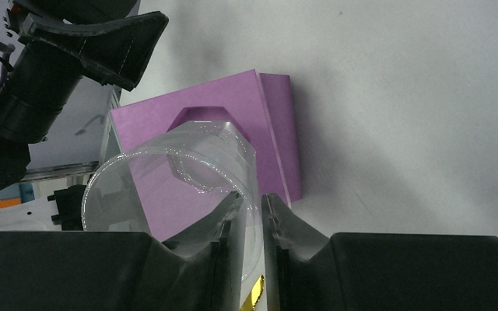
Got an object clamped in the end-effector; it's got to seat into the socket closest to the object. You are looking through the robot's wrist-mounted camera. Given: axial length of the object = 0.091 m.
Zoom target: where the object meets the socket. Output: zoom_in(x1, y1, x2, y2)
zoom_in(120, 40, 310, 230)
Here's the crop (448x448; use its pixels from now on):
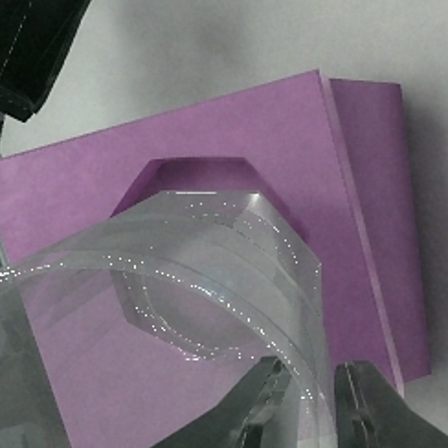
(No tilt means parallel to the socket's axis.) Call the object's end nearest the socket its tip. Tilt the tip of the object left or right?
Right
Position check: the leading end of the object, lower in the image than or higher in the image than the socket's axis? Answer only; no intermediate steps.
Lower
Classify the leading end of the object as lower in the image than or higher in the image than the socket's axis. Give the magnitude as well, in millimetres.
Lower, 6.6 mm
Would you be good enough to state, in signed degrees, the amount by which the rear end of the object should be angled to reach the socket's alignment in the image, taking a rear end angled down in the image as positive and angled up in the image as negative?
-10°
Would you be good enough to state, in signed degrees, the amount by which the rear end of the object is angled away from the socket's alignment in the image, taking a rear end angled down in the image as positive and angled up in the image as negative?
+10°
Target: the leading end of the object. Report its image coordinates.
(218, 282)
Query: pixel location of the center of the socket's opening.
(202, 257)
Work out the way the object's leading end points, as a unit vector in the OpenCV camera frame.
[0.10, -0.36, 0.93]
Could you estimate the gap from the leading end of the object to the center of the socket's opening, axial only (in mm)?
7.8 mm
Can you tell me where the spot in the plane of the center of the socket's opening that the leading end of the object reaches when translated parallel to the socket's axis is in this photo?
(224, 277)
